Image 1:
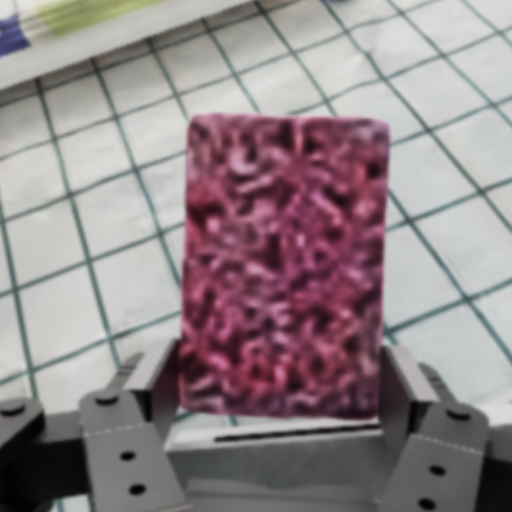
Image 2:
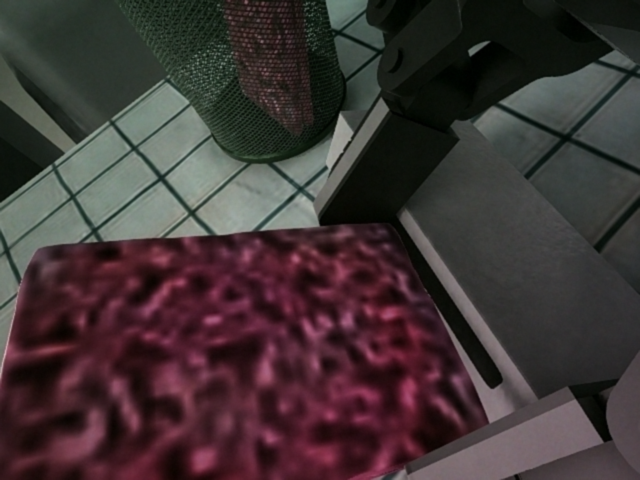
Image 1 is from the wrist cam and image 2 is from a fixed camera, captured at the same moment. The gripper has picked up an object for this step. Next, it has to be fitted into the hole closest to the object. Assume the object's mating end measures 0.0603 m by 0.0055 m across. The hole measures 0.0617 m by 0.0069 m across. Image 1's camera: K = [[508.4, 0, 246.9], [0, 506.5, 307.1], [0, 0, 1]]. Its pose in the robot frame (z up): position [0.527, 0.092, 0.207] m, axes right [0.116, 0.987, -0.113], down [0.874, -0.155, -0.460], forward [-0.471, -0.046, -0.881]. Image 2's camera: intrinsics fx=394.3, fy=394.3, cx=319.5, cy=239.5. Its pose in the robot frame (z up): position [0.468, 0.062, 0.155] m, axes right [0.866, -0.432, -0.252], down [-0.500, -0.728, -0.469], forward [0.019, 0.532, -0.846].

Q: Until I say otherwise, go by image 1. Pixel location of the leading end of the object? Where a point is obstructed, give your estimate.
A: (278, 417)

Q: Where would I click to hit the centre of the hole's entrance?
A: (313, 431)

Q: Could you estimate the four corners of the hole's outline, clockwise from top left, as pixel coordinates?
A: (214, 436), (413, 420), (419, 426), (211, 443)

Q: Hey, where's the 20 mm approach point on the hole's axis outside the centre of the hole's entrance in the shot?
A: (306, 366)

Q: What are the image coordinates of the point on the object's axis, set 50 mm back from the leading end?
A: (282, 251)

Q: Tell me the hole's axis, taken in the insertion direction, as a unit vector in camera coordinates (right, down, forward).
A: [0.10, 0.99, 0.02]

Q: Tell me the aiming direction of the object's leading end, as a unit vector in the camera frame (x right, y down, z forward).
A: [-0.03, 1.00, 0.00]

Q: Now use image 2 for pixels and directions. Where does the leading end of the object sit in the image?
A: (434, 311)

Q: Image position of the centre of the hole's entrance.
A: (428, 278)

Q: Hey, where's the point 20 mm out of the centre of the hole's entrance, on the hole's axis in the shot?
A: (365, 295)

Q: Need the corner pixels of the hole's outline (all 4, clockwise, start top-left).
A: (380, 191), (506, 380), (490, 391), (373, 206)

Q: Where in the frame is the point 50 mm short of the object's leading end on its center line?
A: (231, 345)

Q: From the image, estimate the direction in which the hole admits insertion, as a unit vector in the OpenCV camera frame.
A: [0.90, -0.17, 0.40]

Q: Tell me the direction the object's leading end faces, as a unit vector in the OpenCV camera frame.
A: [0.95, -0.09, 0.31]

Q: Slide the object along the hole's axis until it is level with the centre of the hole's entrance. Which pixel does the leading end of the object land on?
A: (452, 306)

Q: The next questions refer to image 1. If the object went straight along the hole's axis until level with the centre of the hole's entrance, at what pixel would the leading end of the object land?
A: (279, 436)

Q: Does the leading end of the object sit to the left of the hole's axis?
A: Yes

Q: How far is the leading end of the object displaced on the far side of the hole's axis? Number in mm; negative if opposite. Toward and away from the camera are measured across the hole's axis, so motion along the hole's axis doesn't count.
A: -1.9

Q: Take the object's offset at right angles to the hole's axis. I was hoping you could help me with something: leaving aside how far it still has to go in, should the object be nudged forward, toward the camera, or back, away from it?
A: back

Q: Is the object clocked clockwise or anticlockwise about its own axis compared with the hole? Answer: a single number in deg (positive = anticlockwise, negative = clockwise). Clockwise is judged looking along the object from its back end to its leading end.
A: 1

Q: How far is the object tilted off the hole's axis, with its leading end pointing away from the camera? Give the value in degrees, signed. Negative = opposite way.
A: -1

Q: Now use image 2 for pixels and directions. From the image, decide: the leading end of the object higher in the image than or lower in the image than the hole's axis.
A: Lower
